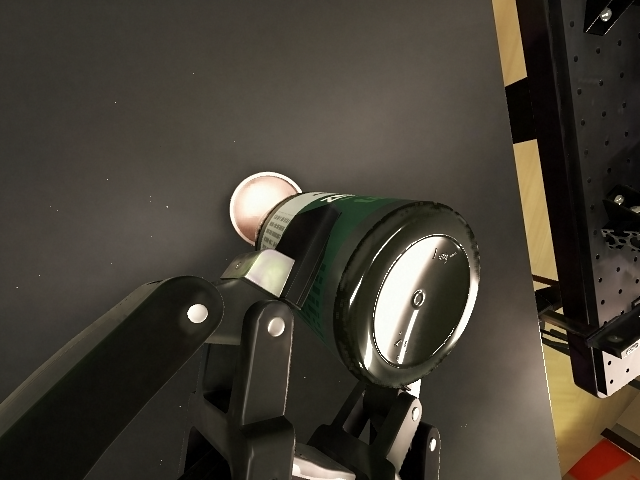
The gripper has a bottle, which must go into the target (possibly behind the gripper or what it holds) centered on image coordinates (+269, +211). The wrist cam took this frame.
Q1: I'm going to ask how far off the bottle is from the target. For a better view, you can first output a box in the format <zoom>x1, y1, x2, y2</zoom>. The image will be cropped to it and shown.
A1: <zoom>160, 60, 500, 400</zoom>
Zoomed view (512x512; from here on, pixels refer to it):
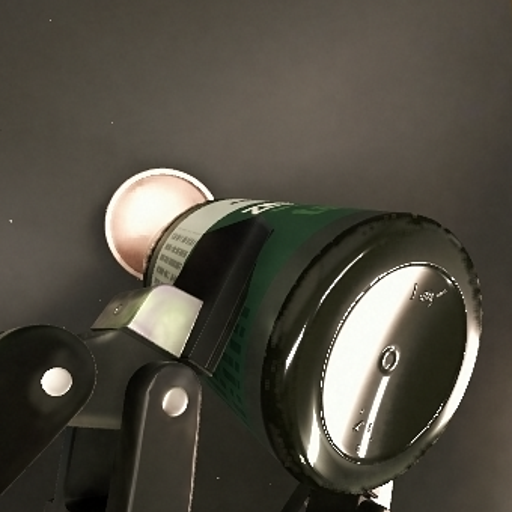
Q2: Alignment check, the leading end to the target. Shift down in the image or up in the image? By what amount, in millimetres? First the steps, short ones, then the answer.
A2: Leading end at [194, 266], target at [165, 227]
Gap along the axis ≈ 8.9 mm
Pushed straight in, it lands at [191, 264]
Its miss has a component of 37.2 px down in the image
Scale that way ≈ 2.12 px/mm
Offset = 37.2 / 2.12 = 17.5 mm
Final answer: up, 17.5 mm
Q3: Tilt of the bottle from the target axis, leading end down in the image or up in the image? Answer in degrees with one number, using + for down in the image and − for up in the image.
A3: -4
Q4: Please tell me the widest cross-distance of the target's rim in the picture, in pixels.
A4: 108 px
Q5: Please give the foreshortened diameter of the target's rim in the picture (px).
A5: 104 px
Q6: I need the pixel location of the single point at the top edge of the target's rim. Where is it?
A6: [164, 173]
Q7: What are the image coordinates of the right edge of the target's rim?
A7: [217, 227]
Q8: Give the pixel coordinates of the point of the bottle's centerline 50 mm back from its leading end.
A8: [250, 293]
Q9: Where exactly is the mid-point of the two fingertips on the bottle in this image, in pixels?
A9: [317, 293]
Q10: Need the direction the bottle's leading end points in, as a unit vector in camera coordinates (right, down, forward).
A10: [-0.49, -0.19, 0.85]
